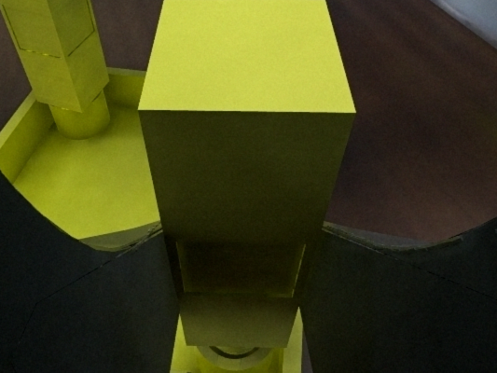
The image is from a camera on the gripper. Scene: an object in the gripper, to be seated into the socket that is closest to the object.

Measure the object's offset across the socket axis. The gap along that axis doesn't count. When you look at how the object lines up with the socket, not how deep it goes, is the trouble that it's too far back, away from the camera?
No
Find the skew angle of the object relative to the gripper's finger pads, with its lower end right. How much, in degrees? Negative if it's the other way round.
0
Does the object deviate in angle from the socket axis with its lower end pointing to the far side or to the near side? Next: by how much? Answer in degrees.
1° to the far side
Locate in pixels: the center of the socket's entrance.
(234, 321)
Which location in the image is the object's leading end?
(235, 323)
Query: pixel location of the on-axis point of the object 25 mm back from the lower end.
(237, 295)
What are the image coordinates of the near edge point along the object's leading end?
(234, 355)
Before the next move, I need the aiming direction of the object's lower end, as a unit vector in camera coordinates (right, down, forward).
[0.00, 0.72, 0.70]
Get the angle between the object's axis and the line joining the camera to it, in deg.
19
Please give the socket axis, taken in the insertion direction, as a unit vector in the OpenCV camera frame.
[0.00, 0.73, 0.68]
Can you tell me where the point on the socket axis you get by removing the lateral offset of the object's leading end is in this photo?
(234, 318)
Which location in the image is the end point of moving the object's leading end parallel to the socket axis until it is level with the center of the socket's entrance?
(235, 326)
